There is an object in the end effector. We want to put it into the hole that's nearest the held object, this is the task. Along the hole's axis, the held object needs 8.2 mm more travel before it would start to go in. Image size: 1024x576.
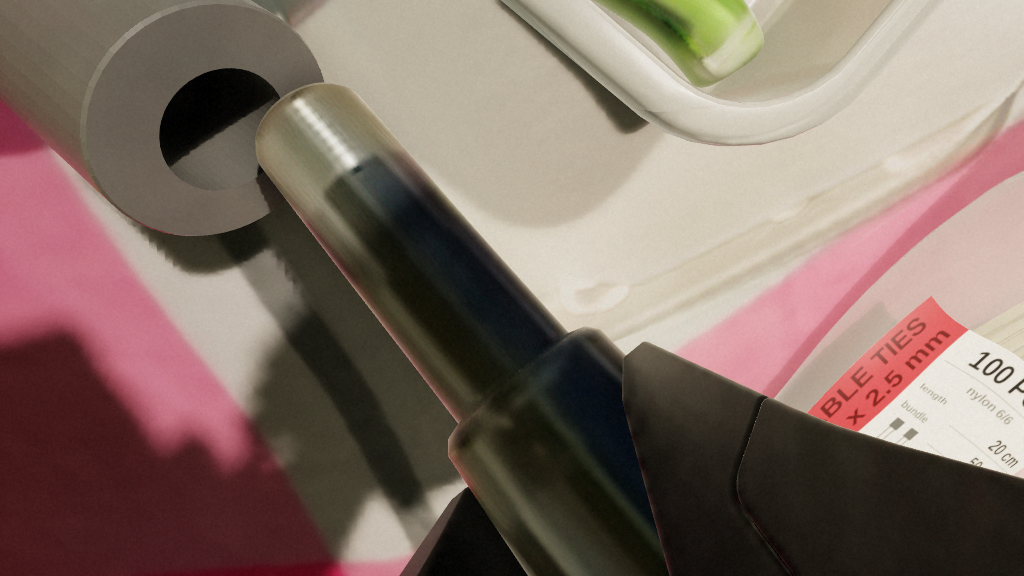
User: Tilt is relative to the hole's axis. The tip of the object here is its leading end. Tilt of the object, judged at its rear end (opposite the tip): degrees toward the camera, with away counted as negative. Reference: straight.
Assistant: -6°
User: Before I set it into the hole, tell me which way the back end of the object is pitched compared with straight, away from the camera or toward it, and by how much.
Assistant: Away from the camera by 6°
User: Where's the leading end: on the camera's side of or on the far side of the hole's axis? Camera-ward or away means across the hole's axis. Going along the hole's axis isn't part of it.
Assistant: Far side
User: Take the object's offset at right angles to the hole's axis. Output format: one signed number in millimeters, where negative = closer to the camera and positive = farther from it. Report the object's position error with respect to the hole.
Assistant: 5
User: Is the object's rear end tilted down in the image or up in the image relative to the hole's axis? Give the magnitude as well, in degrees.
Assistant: 14 deg down
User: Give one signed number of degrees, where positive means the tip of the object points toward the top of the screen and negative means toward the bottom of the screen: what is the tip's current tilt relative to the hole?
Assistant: 14
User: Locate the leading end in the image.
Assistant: (309, 129)
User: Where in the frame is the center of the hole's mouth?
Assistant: (228, 133)
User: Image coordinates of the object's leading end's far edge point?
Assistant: (338, 152)
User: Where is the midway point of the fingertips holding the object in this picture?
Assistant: (563, 454)
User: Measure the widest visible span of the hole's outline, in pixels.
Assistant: 132
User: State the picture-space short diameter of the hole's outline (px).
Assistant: 117
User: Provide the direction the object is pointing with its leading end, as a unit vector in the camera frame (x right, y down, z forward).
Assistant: [-0.64, -0.74, 0.20]
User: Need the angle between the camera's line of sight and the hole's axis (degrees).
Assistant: 40
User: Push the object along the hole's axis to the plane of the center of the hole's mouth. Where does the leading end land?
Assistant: (279, 108)
